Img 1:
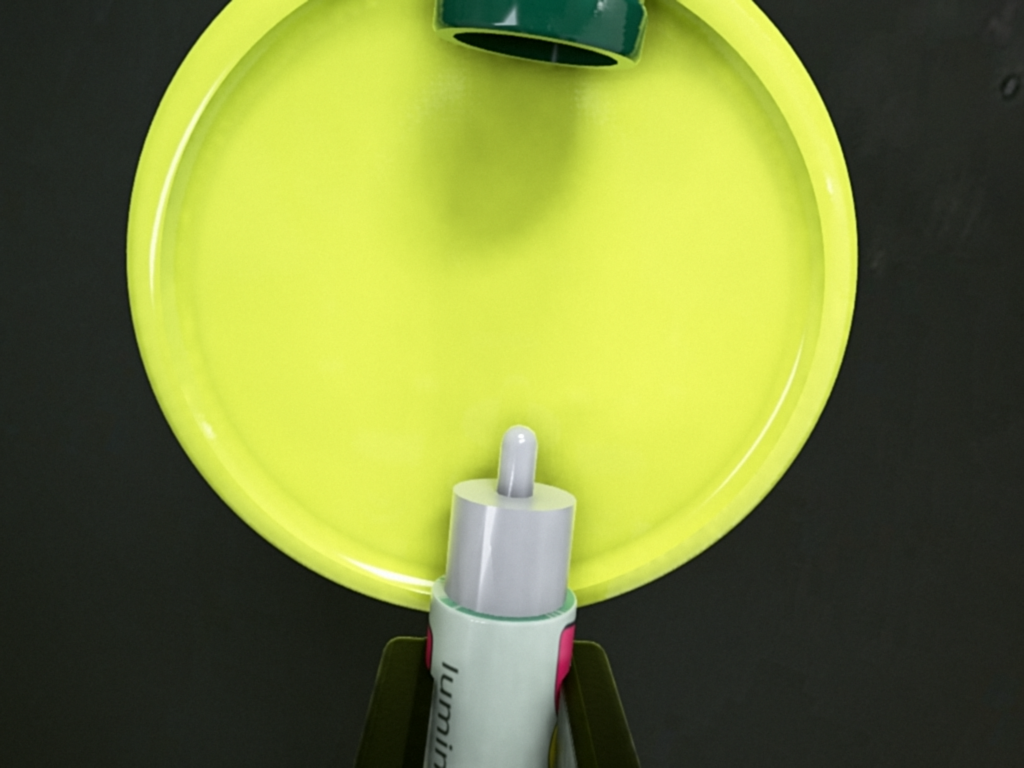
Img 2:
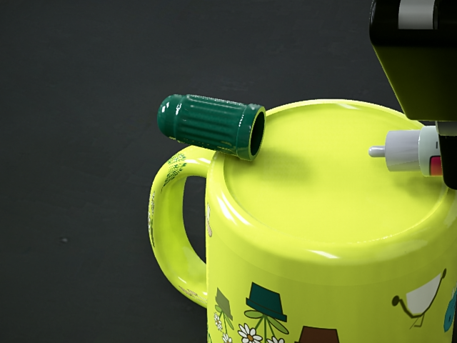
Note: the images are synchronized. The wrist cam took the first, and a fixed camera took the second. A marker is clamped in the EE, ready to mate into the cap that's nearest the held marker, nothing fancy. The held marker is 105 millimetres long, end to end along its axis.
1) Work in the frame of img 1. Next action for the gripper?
Tilt the marker's rear end 4° left and 14° farther from the camera, pivoting on its leading end. Move the marker 4.2 mm left and 1.8 mm closer to the camera. Then slide it straight in.

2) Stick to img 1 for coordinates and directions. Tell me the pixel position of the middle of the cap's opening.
(535, 50)

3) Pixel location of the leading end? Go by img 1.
(521, 425)

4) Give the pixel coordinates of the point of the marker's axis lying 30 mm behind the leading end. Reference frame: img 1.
(497, 689)

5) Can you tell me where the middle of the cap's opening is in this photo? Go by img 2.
(257, 133)

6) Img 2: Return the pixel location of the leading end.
(368, 152)

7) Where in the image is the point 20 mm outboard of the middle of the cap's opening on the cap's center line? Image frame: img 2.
(315, 145)

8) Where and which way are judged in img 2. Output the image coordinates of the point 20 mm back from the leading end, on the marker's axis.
(428, 150)

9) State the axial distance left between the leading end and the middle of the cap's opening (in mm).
36.6 mm

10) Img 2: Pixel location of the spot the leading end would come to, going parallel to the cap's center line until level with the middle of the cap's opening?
(261, 129)

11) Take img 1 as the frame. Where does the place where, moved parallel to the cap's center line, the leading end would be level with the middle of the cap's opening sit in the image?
(581, 60)

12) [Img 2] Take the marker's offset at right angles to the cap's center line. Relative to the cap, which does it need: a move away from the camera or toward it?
toward

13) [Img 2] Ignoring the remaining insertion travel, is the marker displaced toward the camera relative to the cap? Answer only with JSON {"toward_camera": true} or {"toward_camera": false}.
{"toward_camera": false}
